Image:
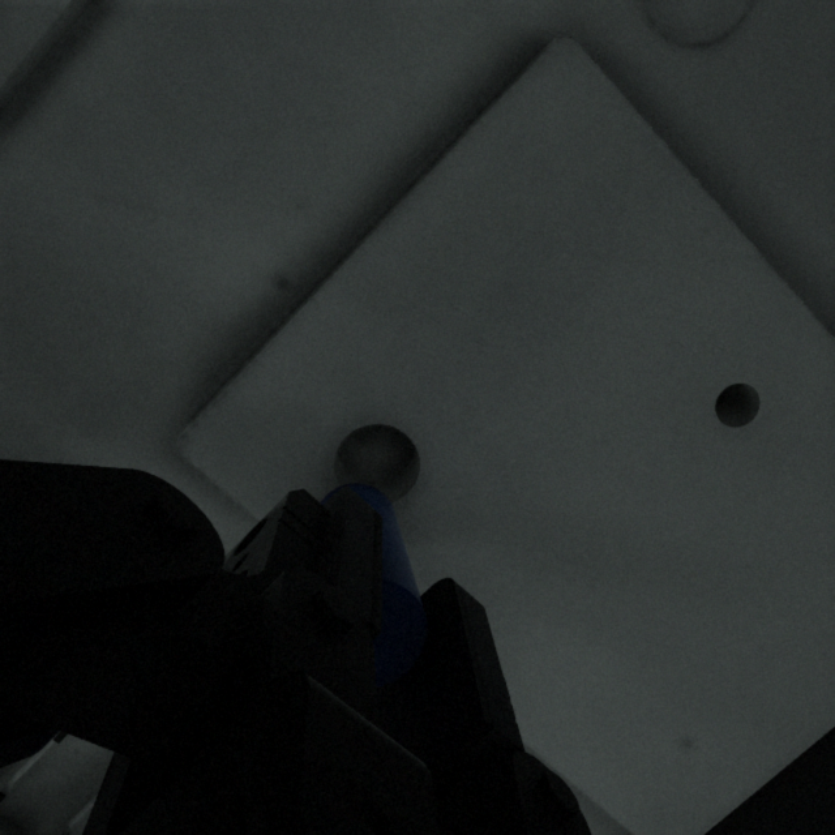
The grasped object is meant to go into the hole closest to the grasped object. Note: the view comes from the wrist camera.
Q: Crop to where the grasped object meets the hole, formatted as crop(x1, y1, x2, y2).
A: crop(260, 360, 530, 630)
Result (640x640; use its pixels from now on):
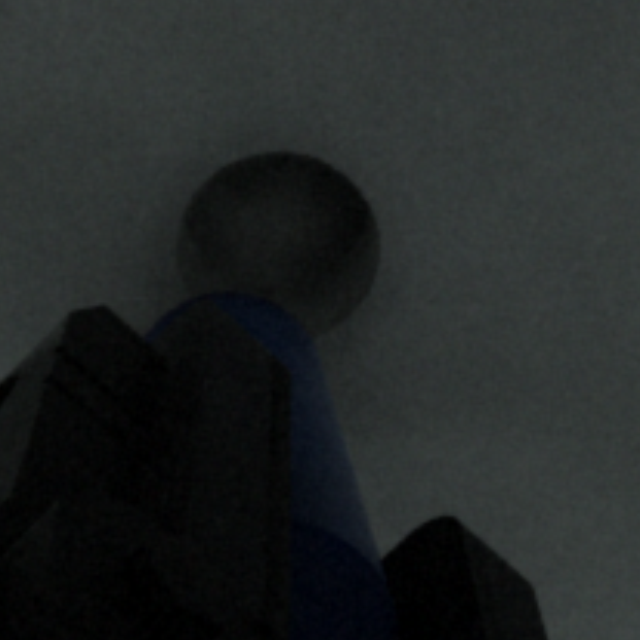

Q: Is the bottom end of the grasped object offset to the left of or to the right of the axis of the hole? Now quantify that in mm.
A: Left, 4.4 mm

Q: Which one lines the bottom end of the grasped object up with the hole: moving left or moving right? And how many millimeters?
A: Right, 4.4 mm

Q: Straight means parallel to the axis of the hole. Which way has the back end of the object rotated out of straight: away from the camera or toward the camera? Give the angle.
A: Toward the camera, 5°

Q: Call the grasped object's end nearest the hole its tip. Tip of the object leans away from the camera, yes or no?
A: Yes

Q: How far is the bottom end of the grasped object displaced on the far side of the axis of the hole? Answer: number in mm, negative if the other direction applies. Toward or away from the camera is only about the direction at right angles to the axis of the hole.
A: 10.0

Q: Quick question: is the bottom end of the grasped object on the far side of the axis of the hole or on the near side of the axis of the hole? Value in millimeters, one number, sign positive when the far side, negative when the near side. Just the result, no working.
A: 10.0
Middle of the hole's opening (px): (278, 250)
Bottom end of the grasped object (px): (226, 383)
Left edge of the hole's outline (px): (176, 251)
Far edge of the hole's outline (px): (278, 344)
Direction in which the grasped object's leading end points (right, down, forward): [-0.13, -0.19, 0.97]
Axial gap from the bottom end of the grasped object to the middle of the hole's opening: 4.6 mm
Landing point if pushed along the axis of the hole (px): (226, 362)
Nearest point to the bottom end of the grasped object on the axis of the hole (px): (279, 268)
